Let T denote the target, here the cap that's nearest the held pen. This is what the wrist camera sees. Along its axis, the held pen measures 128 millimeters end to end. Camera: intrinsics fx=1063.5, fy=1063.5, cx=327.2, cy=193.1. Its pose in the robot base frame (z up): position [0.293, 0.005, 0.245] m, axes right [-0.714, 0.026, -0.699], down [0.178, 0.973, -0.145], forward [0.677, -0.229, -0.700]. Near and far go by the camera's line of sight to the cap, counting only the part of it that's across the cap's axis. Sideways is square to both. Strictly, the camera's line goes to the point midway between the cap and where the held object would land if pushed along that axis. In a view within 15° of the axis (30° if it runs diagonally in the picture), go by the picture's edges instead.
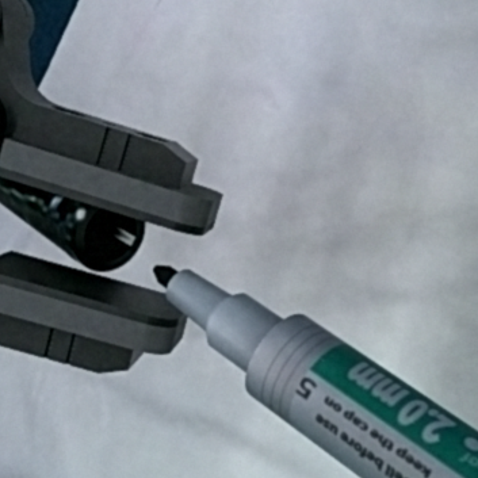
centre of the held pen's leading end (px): [155, 268]
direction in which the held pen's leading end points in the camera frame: [-0.75, -0.44, 0.50]
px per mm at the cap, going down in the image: 5.1

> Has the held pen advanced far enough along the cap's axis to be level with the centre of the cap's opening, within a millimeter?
no
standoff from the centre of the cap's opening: 1.81 cm
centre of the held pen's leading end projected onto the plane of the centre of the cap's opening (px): [106, 240]

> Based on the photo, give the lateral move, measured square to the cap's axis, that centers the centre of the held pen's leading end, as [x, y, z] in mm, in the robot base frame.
[-0.7, -1.4, -0.6]

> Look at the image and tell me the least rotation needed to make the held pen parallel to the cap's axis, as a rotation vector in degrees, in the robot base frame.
[6, 12, 10]

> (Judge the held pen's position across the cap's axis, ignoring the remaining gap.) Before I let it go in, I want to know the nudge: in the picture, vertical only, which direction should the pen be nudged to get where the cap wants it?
Up

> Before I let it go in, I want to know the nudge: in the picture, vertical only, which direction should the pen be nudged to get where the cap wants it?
Up

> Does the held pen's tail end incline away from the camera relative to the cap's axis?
yes

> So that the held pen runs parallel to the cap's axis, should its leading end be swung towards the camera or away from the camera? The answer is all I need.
away

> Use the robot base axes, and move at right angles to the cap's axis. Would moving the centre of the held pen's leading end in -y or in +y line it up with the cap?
-y

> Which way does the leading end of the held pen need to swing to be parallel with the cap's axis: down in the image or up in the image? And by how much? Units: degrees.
down, 5°
